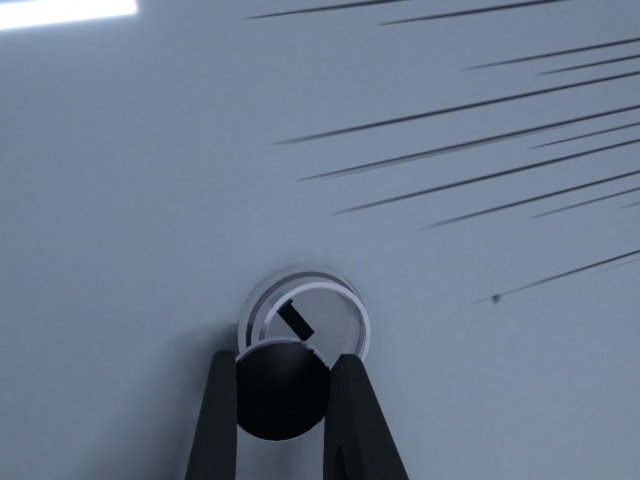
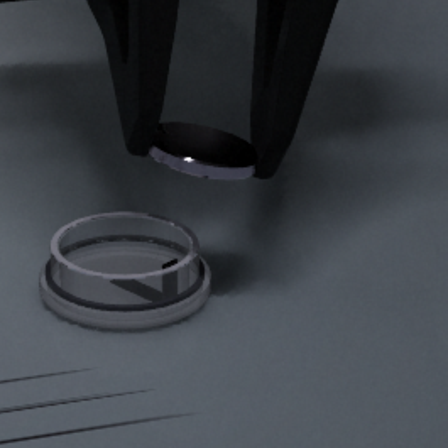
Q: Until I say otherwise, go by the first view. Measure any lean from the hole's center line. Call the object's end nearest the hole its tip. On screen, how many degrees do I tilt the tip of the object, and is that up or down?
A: 3°, down
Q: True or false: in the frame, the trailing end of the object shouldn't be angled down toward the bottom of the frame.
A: True
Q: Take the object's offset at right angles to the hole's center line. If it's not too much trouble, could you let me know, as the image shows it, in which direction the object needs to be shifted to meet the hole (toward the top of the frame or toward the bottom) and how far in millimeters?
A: Toward the top of the frame, 3.0 mm
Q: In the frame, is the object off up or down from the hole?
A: down
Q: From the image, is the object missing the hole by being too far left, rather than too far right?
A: Yes
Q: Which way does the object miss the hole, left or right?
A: left
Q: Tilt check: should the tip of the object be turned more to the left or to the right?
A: left
